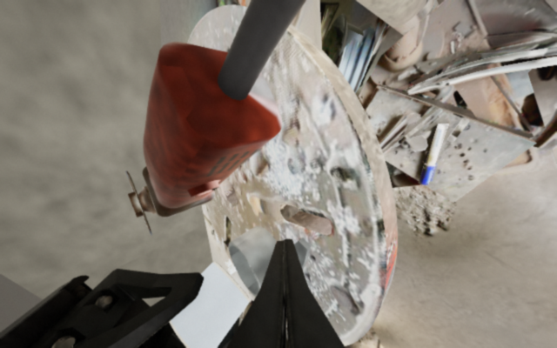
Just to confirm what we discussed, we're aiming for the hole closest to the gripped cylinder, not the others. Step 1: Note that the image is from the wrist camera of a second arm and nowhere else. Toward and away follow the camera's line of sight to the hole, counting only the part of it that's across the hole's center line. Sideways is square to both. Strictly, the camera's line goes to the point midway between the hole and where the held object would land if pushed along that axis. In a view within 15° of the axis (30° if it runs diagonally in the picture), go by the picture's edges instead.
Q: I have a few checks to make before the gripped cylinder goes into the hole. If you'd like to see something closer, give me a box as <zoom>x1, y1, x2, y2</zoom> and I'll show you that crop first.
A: <zoom>140, 188, 300, 348</zoom>
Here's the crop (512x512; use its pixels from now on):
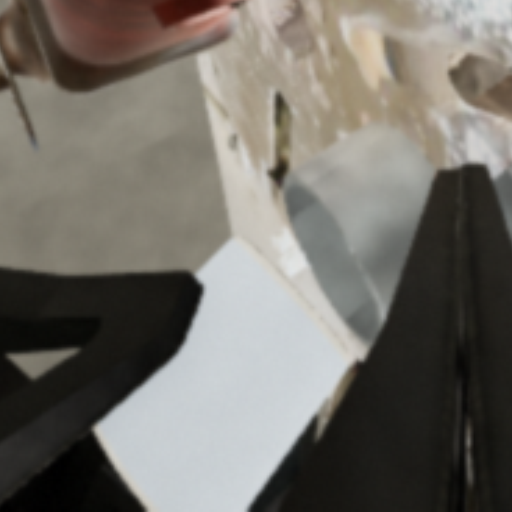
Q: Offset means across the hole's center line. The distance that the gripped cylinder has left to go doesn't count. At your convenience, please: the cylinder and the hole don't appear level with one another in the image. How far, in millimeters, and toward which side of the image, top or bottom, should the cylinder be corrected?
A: Toward the top, 1.0 mm
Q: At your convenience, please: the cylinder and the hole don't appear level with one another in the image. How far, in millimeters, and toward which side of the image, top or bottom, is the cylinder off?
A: Toward the bottom, 1.0 mm
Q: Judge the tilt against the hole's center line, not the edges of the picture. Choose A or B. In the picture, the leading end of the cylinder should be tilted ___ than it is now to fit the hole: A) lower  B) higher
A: A
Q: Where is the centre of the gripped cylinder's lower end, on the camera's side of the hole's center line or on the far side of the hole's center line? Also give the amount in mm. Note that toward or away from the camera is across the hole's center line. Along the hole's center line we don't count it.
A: Hard to tell from this view: probably between 3.0 mm to the far side and 13.0 mm to the far side. A closer look or another angle would help.
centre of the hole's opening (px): (328, 260)
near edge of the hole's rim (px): (347, 245)
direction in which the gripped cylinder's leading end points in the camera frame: [0.60, -0.53, 0.59]
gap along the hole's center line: 8.1 mm
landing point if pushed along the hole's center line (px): (326, 268)
